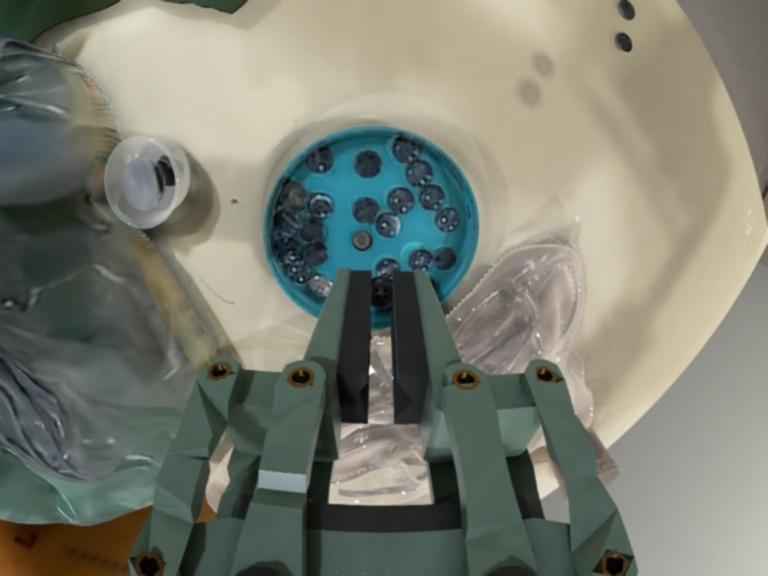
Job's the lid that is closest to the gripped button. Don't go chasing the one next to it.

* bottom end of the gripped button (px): (381, 289)
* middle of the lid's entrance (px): (373, 239)
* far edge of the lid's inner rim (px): (390, 326)
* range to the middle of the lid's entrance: 15.3 cm
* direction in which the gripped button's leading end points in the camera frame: [0.00, -0.56, 0.83]
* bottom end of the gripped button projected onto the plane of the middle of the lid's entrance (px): (374, 252)
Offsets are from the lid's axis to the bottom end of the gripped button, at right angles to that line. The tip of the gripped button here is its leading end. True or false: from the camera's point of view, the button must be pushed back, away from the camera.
False
